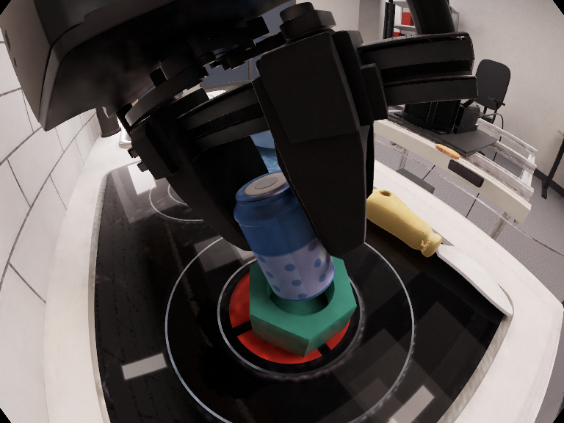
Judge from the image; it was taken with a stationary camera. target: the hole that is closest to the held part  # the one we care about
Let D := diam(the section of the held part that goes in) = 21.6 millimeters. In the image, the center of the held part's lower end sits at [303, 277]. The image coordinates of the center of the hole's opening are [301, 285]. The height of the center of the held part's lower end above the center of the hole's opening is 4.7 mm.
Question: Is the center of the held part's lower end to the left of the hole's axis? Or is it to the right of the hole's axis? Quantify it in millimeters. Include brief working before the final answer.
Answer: Leading end at [303, 277], hole at [301, 285]
Gap along the axis ≈ 4.7 mm
Pushed straight in, it lands at [302, 285]
Its miss has a component of 0.9 px right
Scale that way ≈ 2.9 px/mm
Offset = 0.9 / 2.9 = 0.3 mm
Final answer: right, 0.3 mm

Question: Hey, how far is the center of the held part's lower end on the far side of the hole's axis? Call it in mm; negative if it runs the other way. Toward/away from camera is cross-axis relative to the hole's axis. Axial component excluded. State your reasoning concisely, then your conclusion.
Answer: Leading end at [303, 277], hole at [301, 285]
Gap along the axis ≈ 4.7 mm
Pushed straight in, it lands at [302, 285]
Its miss has a component of 0.4 px to the far side
Scale that way ≈ 2.39 px/mm
Offset = 0.4 / 2.39 = 0.2 mm
Final answer: 0.2

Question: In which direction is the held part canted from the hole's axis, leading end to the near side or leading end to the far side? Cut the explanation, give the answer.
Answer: near side

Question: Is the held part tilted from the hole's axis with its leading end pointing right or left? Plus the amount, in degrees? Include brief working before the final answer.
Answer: Leading end at [303, 277]
30 mm back along its center line: [272, 198]
If it were straight, that would be at [312, 204]
The difference has a component of 41.5 px left
At about 3.96 px/mm, that's 41.5 / 3.96 = 10.5 mm
Its top leans asin(10.5 / 30) = 20° that way, so its leading end points right
Final answer: right, 20°
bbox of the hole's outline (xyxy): [267, 259, 334, 315]
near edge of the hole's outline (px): [296, 315]
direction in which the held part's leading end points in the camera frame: [0.32, 0.83, 0.45]
